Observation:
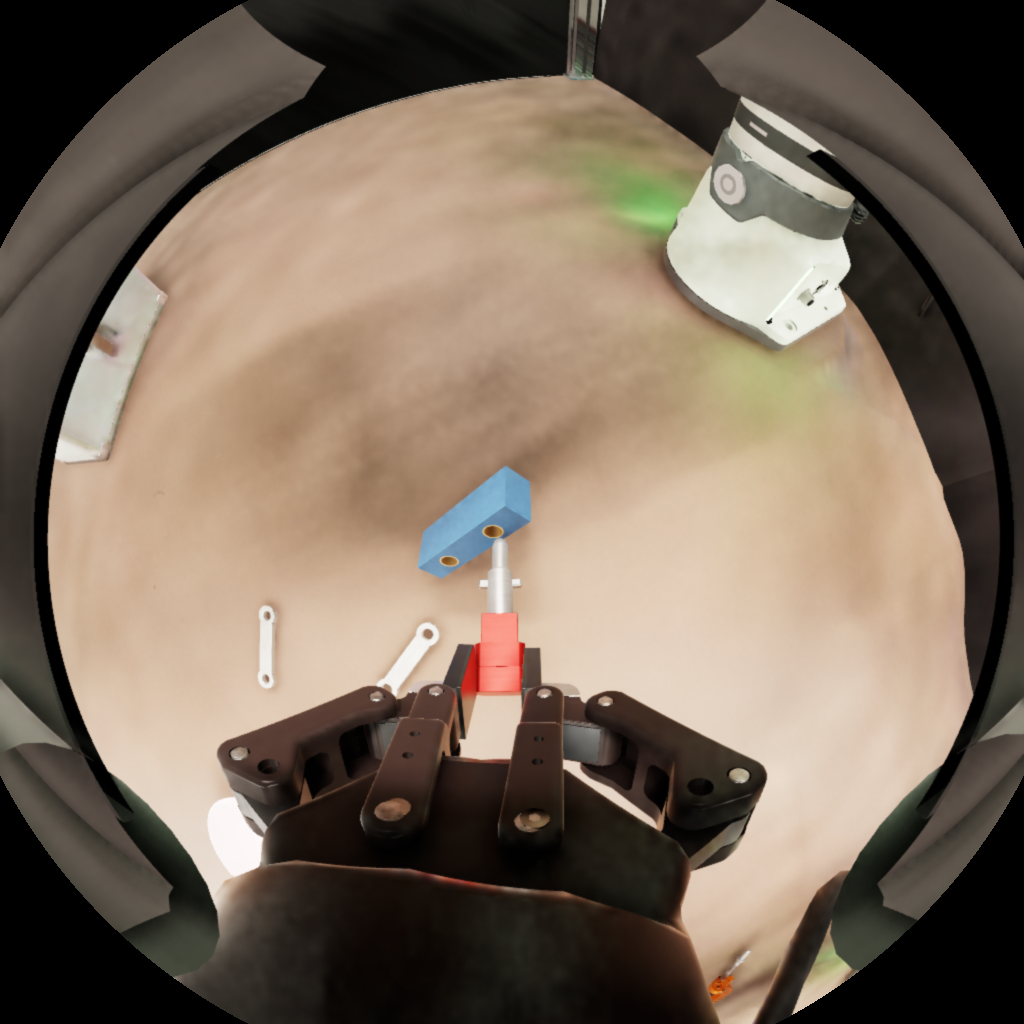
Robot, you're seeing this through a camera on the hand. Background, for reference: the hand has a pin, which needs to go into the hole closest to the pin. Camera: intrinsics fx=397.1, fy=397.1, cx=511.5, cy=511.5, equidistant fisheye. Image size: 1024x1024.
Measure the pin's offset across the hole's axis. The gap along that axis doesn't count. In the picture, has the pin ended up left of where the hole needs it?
No

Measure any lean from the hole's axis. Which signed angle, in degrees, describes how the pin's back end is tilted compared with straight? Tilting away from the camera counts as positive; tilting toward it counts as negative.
+5.0°

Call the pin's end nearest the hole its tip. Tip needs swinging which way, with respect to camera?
Away from the camera.
